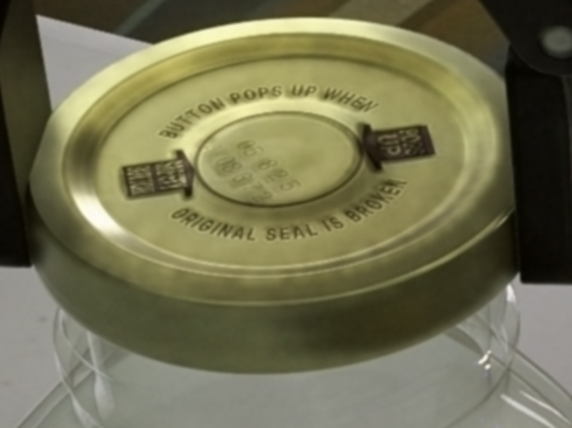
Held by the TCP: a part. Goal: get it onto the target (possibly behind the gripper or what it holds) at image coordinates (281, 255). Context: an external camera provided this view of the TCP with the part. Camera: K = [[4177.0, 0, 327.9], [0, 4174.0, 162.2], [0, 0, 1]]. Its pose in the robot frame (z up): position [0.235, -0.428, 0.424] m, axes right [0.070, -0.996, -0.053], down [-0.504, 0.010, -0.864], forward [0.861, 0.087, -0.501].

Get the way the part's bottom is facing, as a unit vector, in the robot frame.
[0.07, -0.01, -1.00]
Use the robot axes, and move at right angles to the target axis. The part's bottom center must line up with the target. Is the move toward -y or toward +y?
+y
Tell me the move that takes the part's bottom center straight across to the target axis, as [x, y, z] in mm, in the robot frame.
[0.1, 0.9, 0.0]
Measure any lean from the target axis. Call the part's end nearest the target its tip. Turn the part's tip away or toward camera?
toward
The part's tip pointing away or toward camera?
away
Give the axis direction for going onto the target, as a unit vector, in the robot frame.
[0.00, 0.00, -1.00]
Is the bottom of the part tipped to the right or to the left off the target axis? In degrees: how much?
1 deg right
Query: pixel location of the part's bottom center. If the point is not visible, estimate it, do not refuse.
(285, 221)
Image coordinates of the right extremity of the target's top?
(503, 240)
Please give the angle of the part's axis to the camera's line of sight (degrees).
55
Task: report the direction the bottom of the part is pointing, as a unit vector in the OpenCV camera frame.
[0.07, 0.82, 0.56]
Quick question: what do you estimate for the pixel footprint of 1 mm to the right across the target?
7.8
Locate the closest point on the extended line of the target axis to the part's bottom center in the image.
(278, 221)
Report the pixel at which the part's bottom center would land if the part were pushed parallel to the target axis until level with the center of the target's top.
(287, 255)
